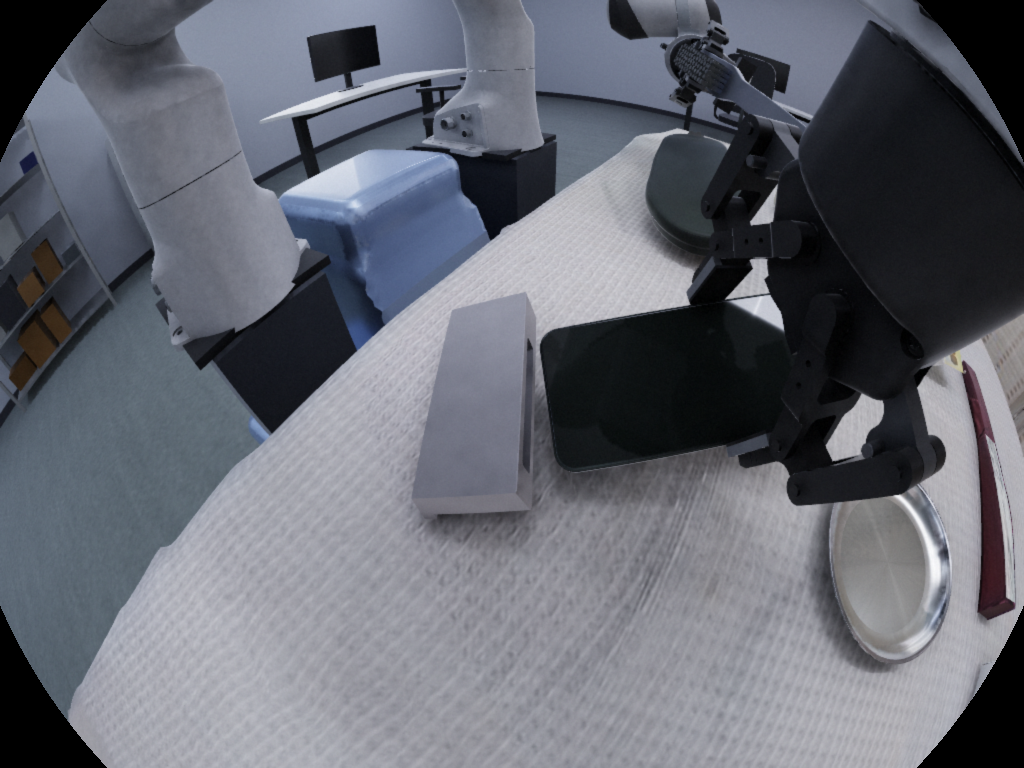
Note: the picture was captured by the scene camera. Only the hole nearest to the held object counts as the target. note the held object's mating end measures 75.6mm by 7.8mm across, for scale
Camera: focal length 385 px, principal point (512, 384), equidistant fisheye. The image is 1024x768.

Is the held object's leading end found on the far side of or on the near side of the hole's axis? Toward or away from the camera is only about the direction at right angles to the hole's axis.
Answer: Far side

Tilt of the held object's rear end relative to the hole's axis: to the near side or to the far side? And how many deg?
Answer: Far side, 6.1 degrees

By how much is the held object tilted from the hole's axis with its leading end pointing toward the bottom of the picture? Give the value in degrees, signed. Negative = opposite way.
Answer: +0.4

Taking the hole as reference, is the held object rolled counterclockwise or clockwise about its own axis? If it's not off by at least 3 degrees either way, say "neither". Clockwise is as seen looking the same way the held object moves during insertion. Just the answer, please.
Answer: Counterclockwise

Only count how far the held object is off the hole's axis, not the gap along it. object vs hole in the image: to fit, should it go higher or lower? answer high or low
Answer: high

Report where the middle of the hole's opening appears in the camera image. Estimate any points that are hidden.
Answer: (528, 398)

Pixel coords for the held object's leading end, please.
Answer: (547, 401)

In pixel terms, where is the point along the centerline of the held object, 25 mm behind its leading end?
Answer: (596, 393)

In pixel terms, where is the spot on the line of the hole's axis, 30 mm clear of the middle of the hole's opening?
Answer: (587, 389)

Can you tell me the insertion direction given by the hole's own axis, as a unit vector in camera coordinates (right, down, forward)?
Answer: [-0.94, 0.16, 0.29]

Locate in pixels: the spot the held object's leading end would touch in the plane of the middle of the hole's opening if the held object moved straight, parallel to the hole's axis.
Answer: (531, 403)

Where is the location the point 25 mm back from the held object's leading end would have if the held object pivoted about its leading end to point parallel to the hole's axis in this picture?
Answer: (595, 393)
